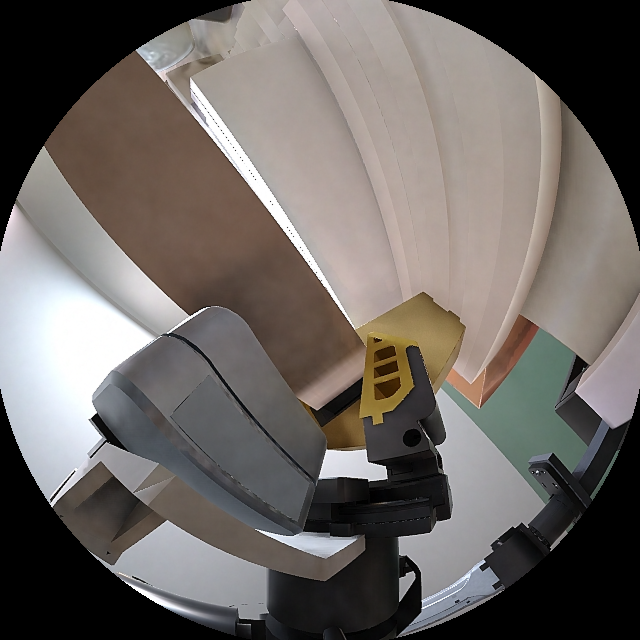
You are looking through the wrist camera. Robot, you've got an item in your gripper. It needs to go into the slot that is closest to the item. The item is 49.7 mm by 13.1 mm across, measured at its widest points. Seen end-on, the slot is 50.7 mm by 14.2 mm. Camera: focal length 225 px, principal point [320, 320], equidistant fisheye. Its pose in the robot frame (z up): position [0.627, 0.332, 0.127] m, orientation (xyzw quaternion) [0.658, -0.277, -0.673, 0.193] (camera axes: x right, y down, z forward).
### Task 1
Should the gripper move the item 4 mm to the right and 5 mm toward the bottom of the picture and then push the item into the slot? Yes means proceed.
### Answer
No. Tilt the item's back end 7° to the right and 9° toward the bottom of the picture, pivoting on its leading end. Roll it 2° anticlockwise, as seen from its back end. Then make that move, and push it straight in.
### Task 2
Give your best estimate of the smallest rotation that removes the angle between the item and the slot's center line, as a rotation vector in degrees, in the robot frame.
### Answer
[-1, 1, -11]
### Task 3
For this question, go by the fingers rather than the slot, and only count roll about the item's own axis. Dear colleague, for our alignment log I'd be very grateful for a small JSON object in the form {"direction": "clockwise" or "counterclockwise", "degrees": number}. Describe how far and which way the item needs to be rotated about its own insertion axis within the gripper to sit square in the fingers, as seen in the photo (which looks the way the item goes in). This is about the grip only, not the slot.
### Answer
{"direction": "clockwise", "degrees": 26}
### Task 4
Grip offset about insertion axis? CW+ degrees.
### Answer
-26°
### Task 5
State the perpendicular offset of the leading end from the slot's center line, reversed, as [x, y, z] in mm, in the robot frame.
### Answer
[3.7, -5.3, -1.0]
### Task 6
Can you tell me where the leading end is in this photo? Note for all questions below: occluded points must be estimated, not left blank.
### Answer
[343, 381]
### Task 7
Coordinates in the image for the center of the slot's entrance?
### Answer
[351, 389]
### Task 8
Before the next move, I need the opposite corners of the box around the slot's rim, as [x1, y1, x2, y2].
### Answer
[316, 358, 388, 421]
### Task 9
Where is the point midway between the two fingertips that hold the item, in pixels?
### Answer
[328, 352]
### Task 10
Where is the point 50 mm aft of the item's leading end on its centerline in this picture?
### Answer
[300, 339]
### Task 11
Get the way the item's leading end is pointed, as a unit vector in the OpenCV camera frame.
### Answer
[0.51, 0.61, 0.61]
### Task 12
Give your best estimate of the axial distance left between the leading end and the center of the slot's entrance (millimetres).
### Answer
4 mm
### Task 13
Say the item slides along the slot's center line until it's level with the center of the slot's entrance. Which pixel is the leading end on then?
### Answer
[345, 383]
